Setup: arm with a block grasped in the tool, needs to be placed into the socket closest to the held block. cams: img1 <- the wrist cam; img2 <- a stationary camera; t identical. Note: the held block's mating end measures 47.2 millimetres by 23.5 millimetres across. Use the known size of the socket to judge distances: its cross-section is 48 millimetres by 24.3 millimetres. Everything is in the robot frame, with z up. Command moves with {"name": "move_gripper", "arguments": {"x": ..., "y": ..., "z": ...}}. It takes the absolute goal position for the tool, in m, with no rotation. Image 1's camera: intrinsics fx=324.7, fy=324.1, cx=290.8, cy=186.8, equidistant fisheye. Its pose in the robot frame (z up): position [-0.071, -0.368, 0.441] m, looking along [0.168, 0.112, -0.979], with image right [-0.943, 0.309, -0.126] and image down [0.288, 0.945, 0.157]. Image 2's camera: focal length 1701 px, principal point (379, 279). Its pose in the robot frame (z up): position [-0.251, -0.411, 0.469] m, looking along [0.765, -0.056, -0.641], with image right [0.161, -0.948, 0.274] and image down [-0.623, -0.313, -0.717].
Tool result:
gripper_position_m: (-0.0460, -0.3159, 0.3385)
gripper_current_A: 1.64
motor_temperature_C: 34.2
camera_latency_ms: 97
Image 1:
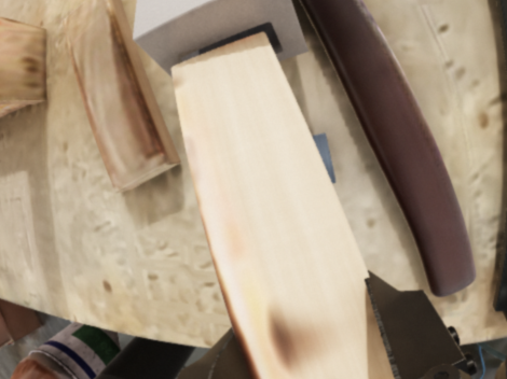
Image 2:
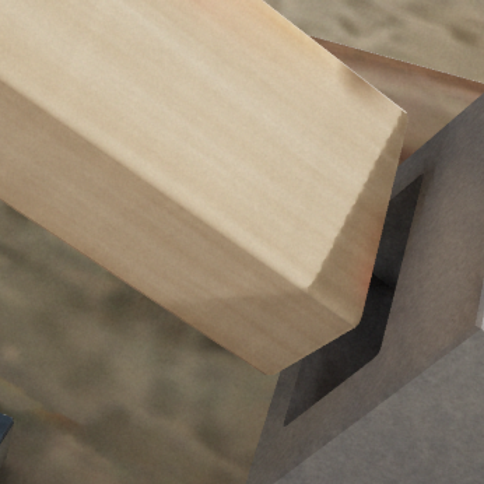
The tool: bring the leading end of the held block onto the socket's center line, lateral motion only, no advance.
{"name": "move_gripper", "arguments": {"x": -0.0508, "y": -0.3146, "z": 0.3357}}
